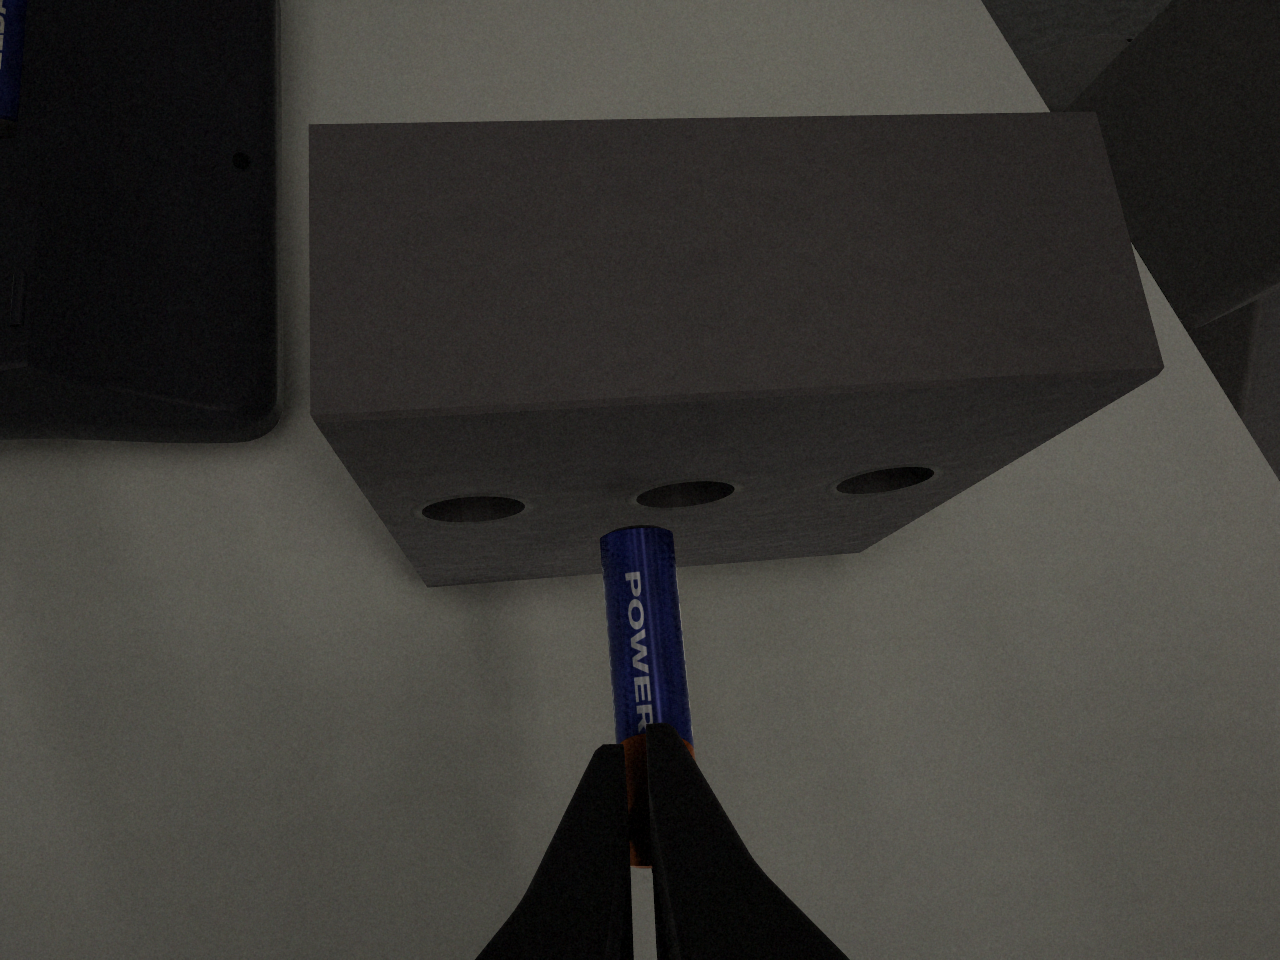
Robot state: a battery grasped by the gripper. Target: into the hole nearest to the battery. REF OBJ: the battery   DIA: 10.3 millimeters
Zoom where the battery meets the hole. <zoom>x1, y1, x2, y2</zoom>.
<zoom>420, 430, 790, 800</zoom>
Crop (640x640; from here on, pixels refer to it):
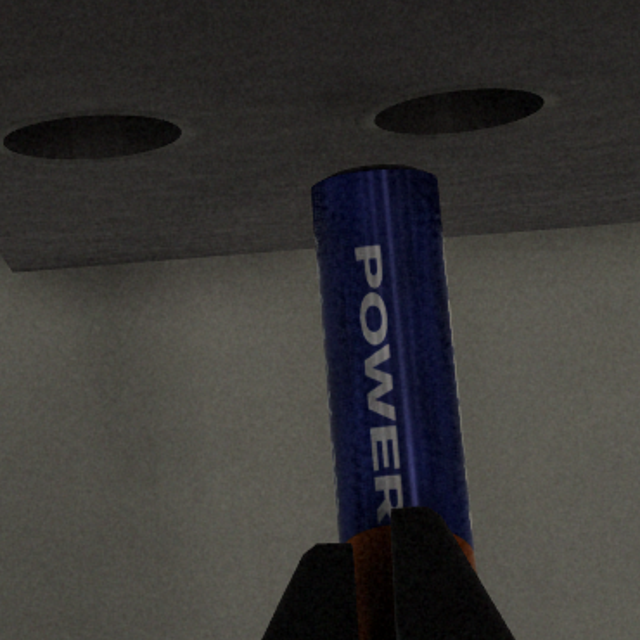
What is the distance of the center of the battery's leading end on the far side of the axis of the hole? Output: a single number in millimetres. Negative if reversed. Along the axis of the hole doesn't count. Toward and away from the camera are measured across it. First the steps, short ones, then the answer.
Leading end at [373, 174], hole at [459, 112]
Gap along the axis ≈ 6.3 mm
Pushed straight in, it lands at [365, 100]
Its miss has a component of 21.9 px nearer to the camera
Scale that way ≈ 2.96 px/mm
Offset = 21.9 / 2.96 = 7.4 mm
Answer: -7.4
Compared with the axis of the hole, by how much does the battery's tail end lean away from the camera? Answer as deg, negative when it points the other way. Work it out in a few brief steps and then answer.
If it were straight, the battery would be seen about 78° from end-on
It's seen about 77° from end-on
Its tail end leans 78 - 77 = 1° nearer to the camera, so its leading end points further from the camera
Answer: -1
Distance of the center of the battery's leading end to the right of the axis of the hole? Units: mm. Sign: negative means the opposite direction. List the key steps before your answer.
Leading end at [373, 174], hole at [459, 112]
Gap along the axis ≈ 6.3 mm
Pushed straight in, it lands at [365, 100]
Its miss has a component of 91.3 px to the left
Scale that way ≈ 11.86 px/mm
Offset = 91.3 / 11.86 = 7.7 mm
Answer: -7.7
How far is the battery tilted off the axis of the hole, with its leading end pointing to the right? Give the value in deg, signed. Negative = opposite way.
1
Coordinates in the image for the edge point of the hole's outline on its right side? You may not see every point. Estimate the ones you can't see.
[544, 103]
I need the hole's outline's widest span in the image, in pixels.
171
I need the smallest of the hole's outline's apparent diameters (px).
42
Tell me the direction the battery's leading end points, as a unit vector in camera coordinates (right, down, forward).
[-0.09, -0.96, 0.27]
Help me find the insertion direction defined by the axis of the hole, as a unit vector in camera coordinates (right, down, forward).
[-0.10, -0.96, 0.26]
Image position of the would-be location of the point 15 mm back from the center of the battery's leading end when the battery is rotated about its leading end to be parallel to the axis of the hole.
[392, 360]
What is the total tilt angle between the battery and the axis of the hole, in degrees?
1
